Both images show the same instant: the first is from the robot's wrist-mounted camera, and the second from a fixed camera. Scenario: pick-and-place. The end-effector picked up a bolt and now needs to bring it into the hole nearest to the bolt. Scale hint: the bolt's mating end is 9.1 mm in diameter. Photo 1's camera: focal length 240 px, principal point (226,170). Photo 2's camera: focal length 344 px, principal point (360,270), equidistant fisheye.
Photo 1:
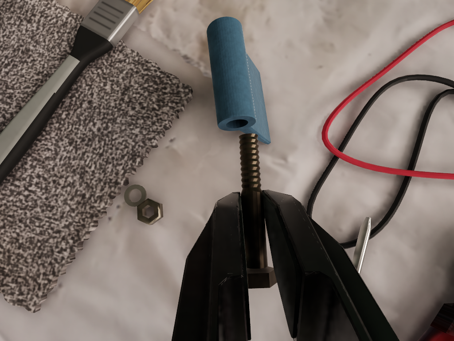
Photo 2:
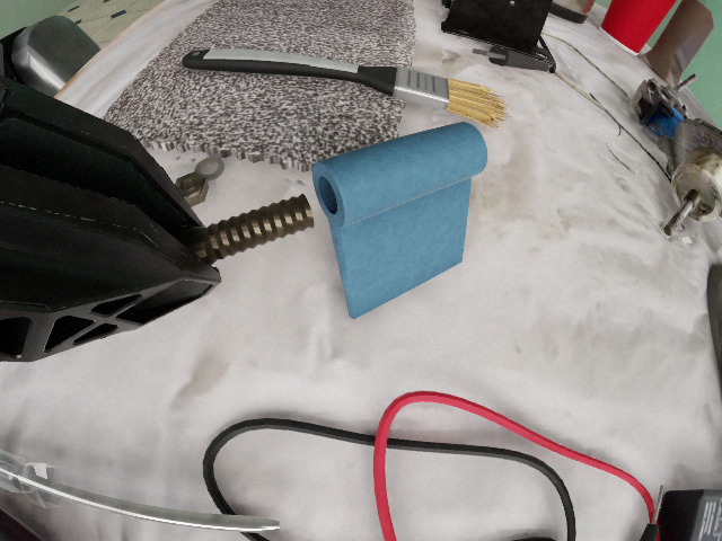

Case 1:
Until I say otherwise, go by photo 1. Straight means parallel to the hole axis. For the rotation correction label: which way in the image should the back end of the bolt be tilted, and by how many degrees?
Right, 4°
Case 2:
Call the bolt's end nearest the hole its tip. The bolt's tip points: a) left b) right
b
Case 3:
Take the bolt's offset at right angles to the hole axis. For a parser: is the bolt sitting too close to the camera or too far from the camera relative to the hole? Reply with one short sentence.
It is too close to the camera.
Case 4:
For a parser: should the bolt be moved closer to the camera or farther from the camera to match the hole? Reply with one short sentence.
It should be moved farther from the camera.
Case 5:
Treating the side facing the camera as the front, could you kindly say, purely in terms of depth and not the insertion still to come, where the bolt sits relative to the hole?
In front of it
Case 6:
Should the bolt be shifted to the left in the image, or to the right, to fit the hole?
It should be shifted to the left.
